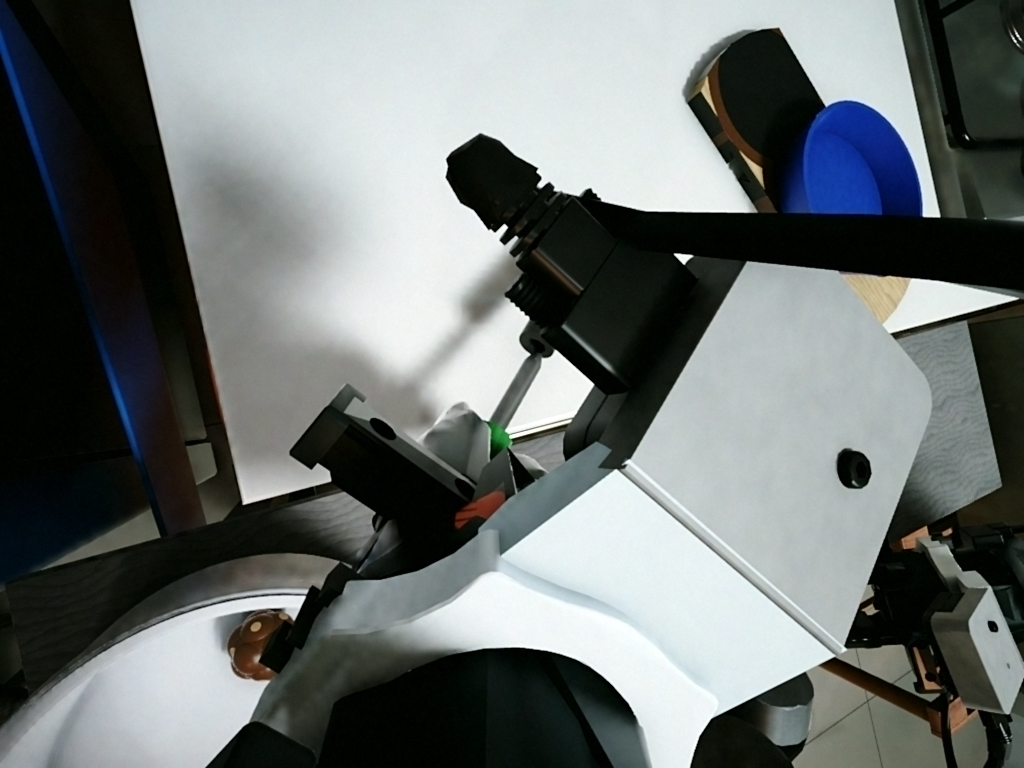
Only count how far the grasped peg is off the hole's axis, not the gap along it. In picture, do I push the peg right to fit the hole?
No
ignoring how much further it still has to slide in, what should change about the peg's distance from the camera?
make it closer
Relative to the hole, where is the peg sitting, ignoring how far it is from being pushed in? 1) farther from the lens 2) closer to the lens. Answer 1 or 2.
1
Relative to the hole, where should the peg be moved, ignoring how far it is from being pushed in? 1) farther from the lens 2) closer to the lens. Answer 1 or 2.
2
